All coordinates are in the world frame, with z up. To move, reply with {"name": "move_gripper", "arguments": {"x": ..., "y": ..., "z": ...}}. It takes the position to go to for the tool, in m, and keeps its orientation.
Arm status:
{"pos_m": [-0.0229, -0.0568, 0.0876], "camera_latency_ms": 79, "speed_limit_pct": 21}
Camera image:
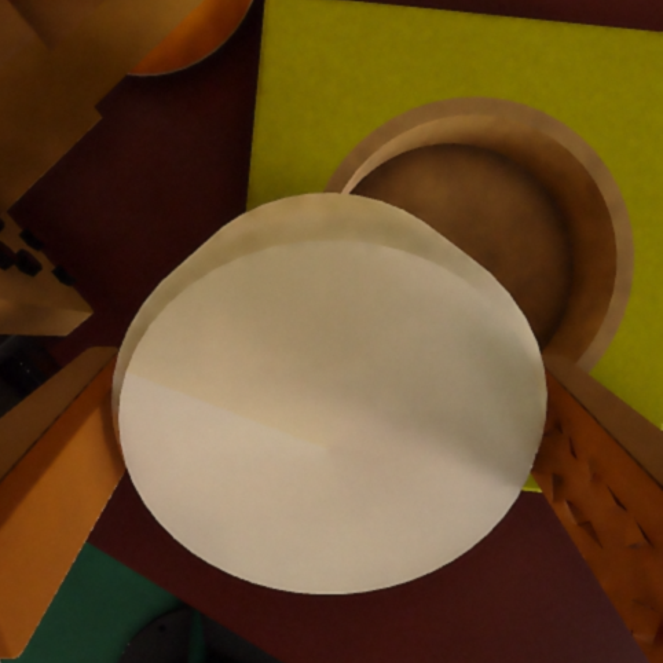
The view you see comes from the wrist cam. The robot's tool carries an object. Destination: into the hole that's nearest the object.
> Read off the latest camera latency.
79 ms
